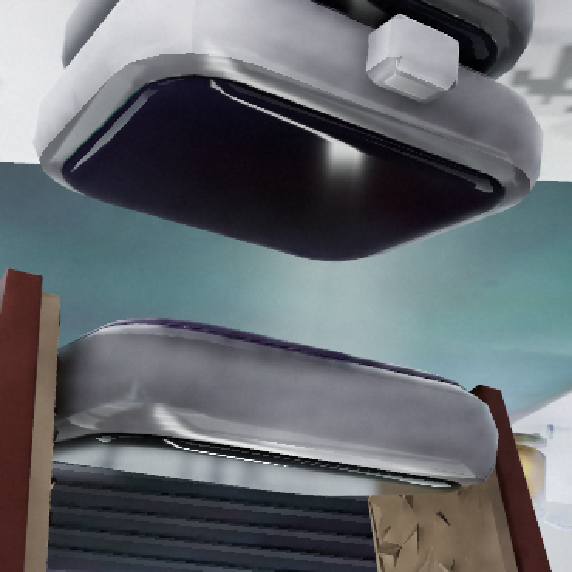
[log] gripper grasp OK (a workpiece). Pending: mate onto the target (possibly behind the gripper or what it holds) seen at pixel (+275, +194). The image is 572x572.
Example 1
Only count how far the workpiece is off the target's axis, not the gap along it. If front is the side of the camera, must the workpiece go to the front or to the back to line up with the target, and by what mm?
To the front, 9 mm.

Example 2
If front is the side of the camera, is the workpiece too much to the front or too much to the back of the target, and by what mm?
Too much to the back, 9 mm.

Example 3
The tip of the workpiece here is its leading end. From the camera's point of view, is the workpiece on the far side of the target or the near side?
The far side

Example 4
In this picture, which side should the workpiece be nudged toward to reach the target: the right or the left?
It should be nudged toward the right.

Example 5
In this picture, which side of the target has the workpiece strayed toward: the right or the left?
It has strayed toward the left.

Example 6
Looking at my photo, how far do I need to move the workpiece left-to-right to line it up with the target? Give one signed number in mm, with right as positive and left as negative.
+1 mm
